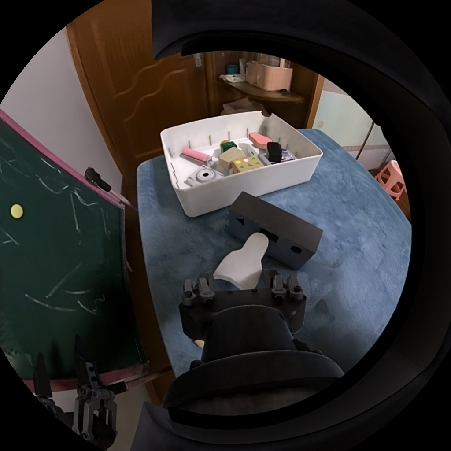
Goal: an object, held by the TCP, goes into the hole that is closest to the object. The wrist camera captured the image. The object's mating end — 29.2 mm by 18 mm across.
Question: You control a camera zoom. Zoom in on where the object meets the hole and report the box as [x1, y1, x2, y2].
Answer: [220, 200, 330, 310]
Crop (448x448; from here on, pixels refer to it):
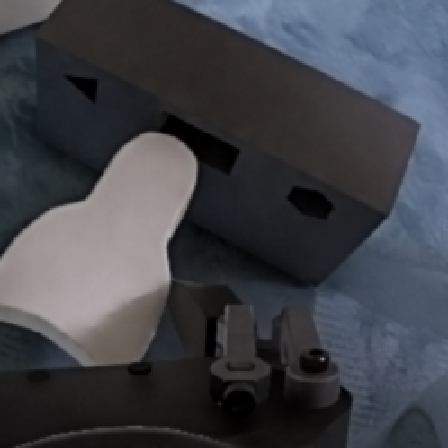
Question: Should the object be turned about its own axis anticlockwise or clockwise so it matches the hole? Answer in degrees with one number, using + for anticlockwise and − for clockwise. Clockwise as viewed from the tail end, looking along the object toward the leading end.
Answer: -1
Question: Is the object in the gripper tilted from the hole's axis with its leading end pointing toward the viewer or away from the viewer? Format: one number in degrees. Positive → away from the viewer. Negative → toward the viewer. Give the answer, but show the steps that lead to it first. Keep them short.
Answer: Leading end at (172, 149)
50 mm back along its center line: (101, 260)
If it were straight, that would be at (102, 262)
The difference has a component of 0.9 px toward the viewer
At about 0.99 px/mm, that's 0.9 / 0.99 = 0.9 mm
Its tail end leans asin(0.9 / 50) = 1° that way, so its leading end points away from the viewer
Answer: 1
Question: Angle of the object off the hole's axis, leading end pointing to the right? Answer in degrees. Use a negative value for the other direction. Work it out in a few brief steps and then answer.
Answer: Leading end at (172, 149)
50 mm back along its center line: (101, 260)
If it were straight, that would be at (102, 262)
The difference has a component of 1.7 px to the left
At about 3.03 px/mm, that's 1.7 / 3.03 = 0.6 mm
Its tail end leans asin(0.6 / 50) = 1° that way, so its leading end points to the right
Answer: 1
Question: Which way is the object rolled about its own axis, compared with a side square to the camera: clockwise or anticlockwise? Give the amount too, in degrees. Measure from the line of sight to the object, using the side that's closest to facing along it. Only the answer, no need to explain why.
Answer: 9° anticlockwise
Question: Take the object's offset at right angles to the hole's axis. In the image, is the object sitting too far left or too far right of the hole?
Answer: Left
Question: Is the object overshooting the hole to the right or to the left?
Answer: left
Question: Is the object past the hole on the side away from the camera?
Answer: Yes
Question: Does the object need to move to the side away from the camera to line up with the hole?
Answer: No
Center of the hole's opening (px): (196, 143)
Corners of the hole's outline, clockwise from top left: (162, 109), (241, 150), (228, 176), (155, 137)
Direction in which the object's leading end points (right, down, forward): [0.55, -0.70, 0.45]
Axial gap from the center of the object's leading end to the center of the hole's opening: 5.8 mm
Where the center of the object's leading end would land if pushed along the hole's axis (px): (179, 137)
